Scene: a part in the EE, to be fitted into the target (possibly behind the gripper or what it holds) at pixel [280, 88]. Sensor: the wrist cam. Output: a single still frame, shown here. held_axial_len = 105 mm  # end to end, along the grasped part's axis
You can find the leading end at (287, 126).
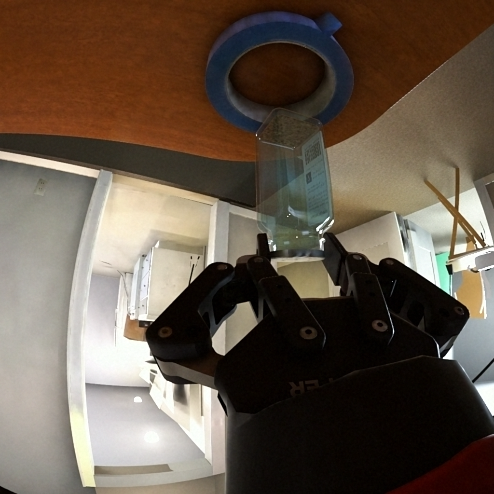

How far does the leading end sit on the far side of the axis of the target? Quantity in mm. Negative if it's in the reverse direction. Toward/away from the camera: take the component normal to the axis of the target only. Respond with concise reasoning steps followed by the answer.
Leading end at (287, 126), target at (280, 88)
Gap along the axis ≈ 8.6 mm
Pushed straight in, it lands at (286, 120)
Its miss has a component of 32.5 px farther from the camera
Scale that way ≈ 0.98 px/mm
Offset = 32.5 / 0.98 = 33.2 mm
Final answer: 33.2
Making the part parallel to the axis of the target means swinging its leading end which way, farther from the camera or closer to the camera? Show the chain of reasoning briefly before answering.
Leading end at (287, 126)
50 mm back along its center line: (291, 183)
If it were straight, that would be at (293, 176)
The difference has a component of 7.5 px farther from the camera
At about 0.8 px/mm, that's 7.5 / 0.8 = 9.4 mm
Its tail end leans asin(9.4 / 50) = 11° that way, so its leading end points closer to the camera
Final answer: farther
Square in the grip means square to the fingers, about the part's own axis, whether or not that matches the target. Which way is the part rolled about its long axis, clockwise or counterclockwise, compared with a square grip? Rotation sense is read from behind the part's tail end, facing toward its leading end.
clockwise
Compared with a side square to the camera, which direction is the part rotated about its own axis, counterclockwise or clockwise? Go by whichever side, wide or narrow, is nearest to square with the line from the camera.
clockwise
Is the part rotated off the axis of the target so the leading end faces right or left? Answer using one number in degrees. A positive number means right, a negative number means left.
2
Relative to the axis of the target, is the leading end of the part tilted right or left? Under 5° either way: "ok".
ok
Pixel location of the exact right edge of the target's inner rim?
(333, 83)
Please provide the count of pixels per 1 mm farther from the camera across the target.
1.1
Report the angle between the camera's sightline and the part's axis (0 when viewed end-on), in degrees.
54°
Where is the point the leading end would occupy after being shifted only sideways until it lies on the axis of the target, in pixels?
(282, 94)
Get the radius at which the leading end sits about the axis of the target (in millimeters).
33.2 mm
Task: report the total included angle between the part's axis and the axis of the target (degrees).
11°
